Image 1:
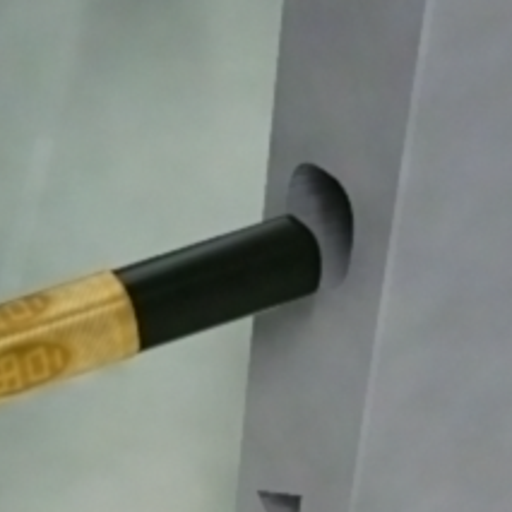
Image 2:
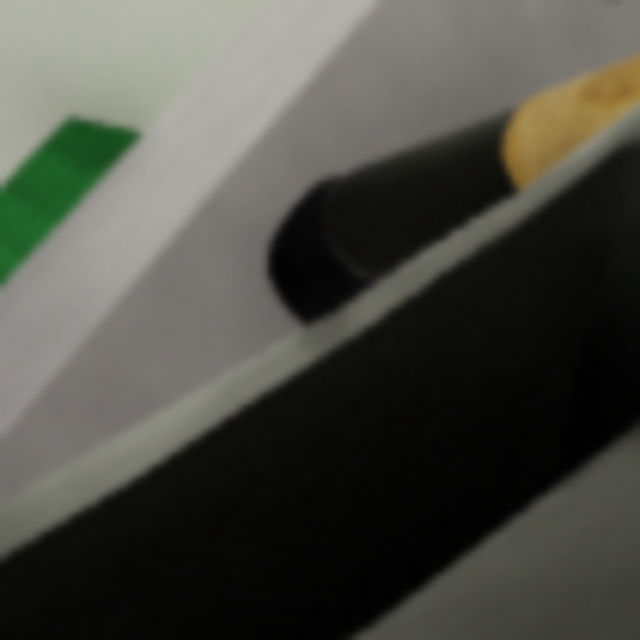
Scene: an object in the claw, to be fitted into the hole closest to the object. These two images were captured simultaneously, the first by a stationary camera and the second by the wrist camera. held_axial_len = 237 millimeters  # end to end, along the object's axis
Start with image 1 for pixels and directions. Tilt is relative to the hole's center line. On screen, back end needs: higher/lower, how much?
Higher, 6°

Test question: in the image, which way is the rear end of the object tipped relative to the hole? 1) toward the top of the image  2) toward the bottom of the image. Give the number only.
2

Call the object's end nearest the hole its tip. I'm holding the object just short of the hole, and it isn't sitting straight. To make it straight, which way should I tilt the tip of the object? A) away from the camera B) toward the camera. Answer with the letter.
A

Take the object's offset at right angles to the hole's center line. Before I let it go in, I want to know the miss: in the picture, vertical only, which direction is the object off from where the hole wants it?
Down

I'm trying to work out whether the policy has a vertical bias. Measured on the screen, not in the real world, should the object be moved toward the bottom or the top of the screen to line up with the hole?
Top

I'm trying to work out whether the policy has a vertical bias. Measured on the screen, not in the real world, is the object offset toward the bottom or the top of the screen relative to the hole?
Bottom
